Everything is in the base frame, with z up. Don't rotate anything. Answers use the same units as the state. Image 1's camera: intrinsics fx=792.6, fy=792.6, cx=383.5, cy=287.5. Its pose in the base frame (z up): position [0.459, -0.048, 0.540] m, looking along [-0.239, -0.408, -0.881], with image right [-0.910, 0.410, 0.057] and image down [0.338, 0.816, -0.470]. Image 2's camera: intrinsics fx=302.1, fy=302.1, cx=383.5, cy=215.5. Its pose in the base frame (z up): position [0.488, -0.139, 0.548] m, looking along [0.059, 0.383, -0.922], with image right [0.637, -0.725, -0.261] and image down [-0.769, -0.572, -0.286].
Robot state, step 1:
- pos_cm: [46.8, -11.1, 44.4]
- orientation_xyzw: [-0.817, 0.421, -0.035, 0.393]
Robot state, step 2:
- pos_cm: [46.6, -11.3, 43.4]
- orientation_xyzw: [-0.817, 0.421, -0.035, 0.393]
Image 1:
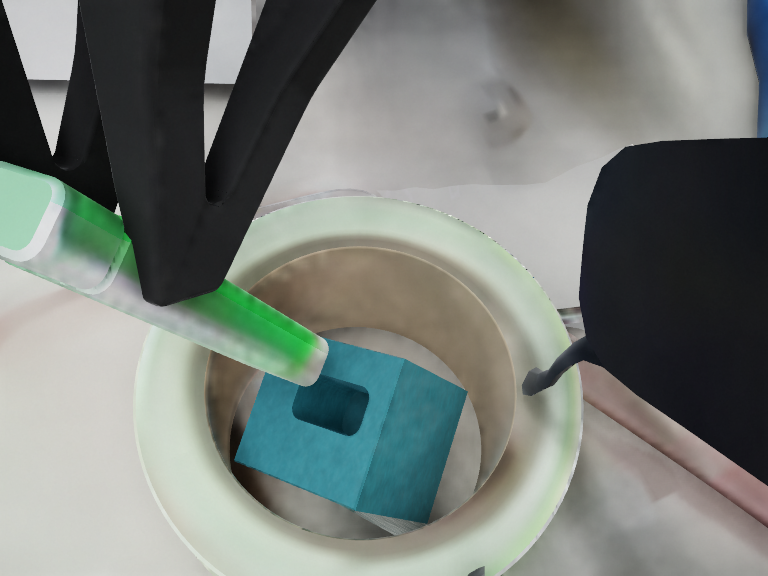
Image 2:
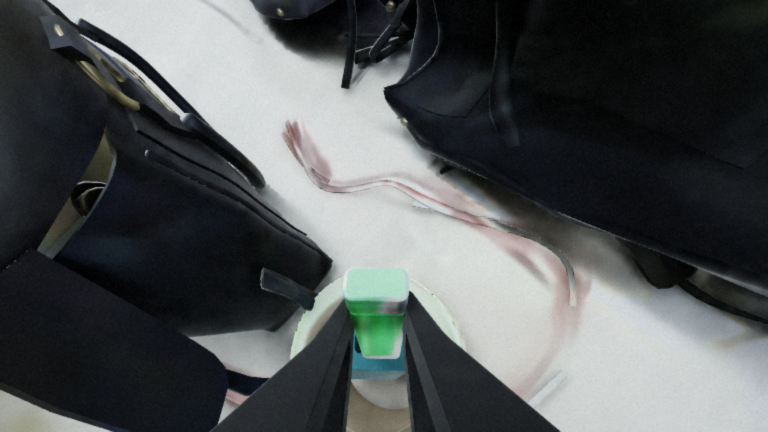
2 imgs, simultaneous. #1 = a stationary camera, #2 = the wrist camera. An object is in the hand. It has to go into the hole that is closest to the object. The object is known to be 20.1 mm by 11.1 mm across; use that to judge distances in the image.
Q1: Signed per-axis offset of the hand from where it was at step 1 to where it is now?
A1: [-0.2, -0.2, -1.0]
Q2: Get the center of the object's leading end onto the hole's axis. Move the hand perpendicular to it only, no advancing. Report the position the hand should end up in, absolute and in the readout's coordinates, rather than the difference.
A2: [47.0, -10.7, 43.2]
